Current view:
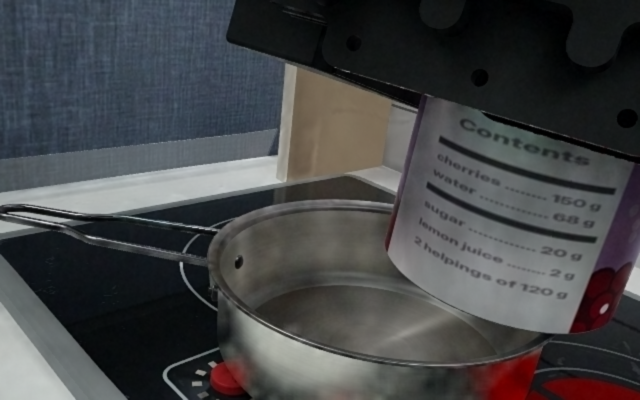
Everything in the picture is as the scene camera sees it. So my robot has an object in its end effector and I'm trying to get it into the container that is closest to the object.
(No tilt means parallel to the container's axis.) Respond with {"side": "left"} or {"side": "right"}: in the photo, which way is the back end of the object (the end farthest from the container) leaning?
{"side": "right"}
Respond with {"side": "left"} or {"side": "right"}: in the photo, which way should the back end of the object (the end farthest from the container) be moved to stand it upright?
{"side": "left"}
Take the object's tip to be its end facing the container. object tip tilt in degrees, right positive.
-5
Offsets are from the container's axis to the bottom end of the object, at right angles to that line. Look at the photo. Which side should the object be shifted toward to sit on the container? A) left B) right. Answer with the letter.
A
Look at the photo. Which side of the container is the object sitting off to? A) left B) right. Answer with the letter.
B
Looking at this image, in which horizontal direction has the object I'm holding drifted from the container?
To the right.
